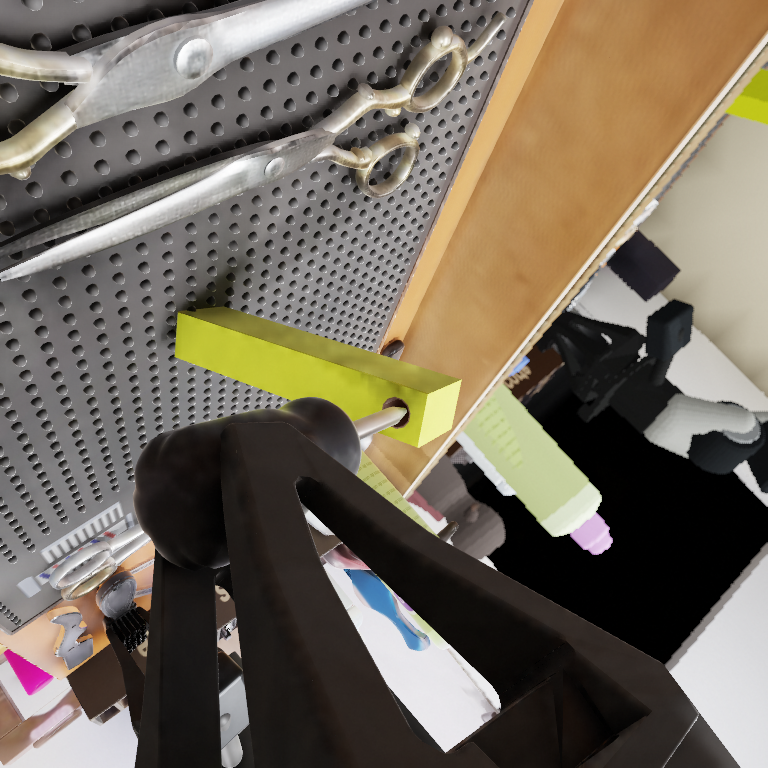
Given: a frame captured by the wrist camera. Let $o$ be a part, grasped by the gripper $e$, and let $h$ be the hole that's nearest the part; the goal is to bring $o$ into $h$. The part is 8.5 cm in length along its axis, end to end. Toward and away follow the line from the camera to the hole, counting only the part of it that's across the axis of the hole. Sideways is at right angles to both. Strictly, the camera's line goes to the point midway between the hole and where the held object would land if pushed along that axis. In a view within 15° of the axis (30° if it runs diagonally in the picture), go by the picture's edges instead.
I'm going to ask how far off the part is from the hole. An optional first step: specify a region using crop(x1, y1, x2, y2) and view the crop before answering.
crop(350, 350, 470, 470)
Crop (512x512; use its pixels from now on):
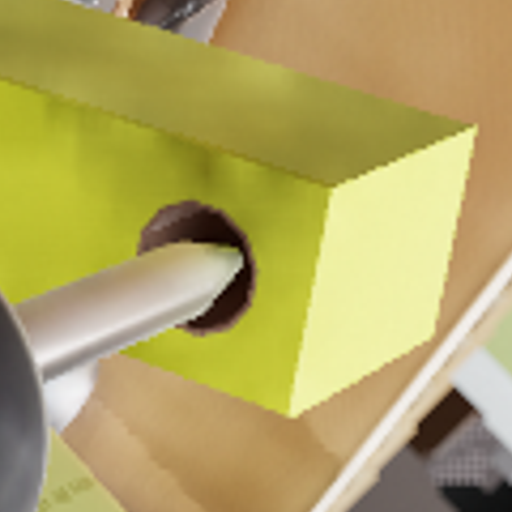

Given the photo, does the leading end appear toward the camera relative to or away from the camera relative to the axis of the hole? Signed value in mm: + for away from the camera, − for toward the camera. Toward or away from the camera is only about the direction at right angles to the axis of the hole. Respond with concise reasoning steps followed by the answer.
Leading end at (234, 258), hole at (195, 268)
Gap along the axis ≈ 1.7 mm
Pushed straight in, it lands at (246, 252)
Its miss has a component of 52.9 px toward the camera
Scale that way ≈ 13.0 px/mm
Offset = 52.9 / 13.0 = 4.1 mm
So: -4.1

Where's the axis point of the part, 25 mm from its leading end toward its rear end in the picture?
(31, 342)

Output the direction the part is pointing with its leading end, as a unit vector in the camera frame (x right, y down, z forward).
[0.49, -0.16, 0.86]

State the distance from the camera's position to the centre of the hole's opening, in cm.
18.1 cm

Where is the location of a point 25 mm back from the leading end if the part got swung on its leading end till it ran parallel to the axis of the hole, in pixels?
(29, 350)
